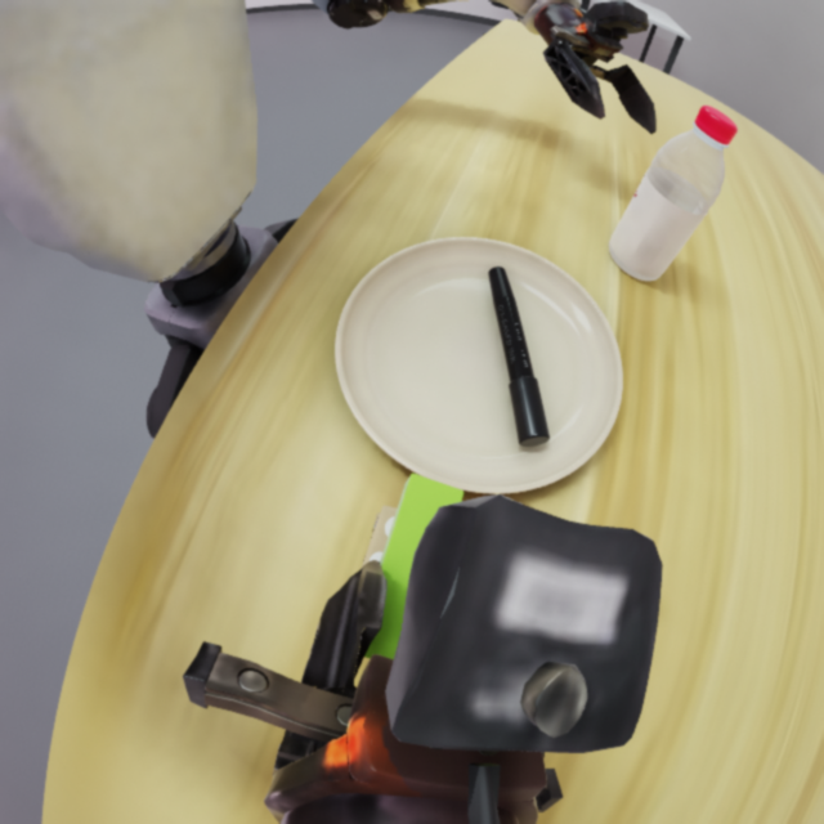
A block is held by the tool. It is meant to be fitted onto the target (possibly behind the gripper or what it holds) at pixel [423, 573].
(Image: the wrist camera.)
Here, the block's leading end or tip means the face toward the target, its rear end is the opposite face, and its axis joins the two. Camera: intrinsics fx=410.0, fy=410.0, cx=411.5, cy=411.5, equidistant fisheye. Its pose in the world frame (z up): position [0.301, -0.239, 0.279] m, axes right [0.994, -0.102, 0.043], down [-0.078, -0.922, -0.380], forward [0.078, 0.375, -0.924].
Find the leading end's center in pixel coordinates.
[406, 572]
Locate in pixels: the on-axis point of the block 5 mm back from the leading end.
[408, 571]
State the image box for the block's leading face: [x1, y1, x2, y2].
[351, 481, 455, 665]
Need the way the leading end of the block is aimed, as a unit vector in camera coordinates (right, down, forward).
[-0.20, 0.44, 0.88]
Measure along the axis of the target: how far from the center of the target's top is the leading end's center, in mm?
Hard to tell from nearly end-on: about 12 to 32 mm. A side view would help.
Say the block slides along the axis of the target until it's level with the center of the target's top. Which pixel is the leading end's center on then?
[405, 572]
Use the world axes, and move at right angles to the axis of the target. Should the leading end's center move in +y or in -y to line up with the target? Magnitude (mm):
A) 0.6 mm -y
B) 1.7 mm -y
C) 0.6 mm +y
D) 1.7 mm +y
B
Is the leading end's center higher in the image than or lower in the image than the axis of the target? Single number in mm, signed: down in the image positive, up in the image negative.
-0.9
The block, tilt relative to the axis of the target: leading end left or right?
Left
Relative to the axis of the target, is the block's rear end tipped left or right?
Right
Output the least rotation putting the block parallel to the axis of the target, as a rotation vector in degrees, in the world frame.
[3, -10, 0]
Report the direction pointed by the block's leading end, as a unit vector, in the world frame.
[-0.17, -0.06, -0.98]
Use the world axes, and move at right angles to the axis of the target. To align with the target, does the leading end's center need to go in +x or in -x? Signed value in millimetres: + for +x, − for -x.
7.9
